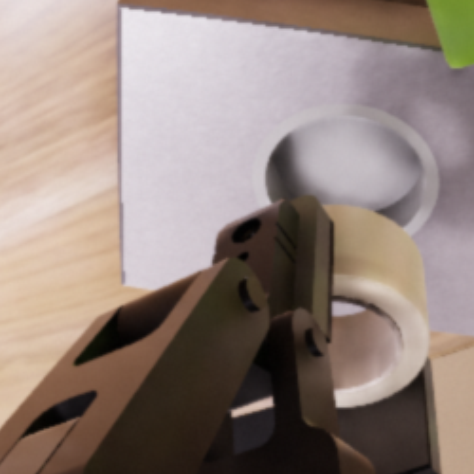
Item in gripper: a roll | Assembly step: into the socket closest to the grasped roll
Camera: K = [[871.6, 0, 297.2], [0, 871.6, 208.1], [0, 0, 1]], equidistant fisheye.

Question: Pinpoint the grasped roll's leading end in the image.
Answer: (335, 273)
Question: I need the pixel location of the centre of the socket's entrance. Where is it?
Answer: (345, 184)
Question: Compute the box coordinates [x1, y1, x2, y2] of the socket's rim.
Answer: [265, 115, 425, 245]
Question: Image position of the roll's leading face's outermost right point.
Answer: (422, 279)
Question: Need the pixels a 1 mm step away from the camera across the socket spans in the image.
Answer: 3.2
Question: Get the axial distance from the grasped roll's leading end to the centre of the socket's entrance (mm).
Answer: 33.4 mm
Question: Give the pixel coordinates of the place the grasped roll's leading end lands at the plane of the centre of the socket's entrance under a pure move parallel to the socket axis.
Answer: (343, 185)
